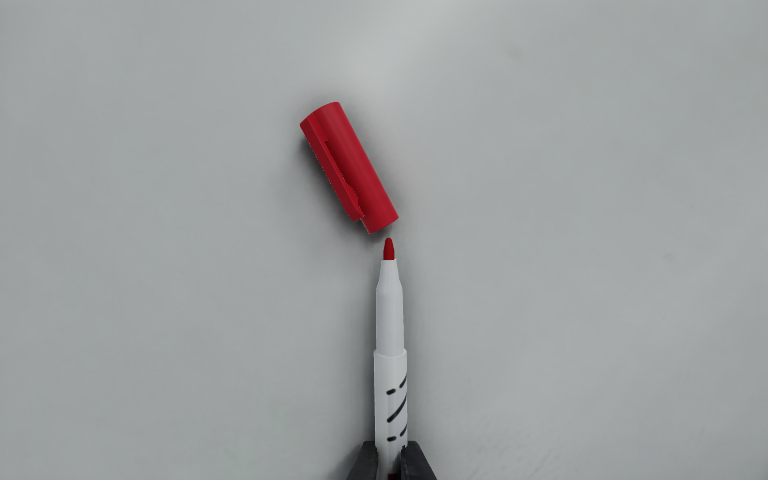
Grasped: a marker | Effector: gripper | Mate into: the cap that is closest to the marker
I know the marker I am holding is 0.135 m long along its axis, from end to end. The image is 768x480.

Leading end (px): [388, 237]
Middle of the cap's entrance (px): [384, 225]
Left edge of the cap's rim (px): [371, 233]
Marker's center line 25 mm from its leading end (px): [389, 318]
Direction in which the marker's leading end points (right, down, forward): [-0.01, -0.99, -0.10]
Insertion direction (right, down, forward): [-0.48, -0.87, -0.10]
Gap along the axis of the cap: 3.2 mm
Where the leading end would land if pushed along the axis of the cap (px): [383, 228]

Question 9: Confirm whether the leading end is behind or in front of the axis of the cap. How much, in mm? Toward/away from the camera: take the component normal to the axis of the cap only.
Unclear from this view: somewhere between 18.0 mm in front and 0.0 mm. A closer look or another angle would help.

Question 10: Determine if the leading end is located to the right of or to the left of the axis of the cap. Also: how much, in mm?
0.6 mm left

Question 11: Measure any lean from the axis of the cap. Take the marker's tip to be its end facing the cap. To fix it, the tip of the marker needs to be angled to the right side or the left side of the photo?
It needs to be angled to the left side.

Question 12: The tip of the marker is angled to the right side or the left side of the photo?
It is angled to the right side.
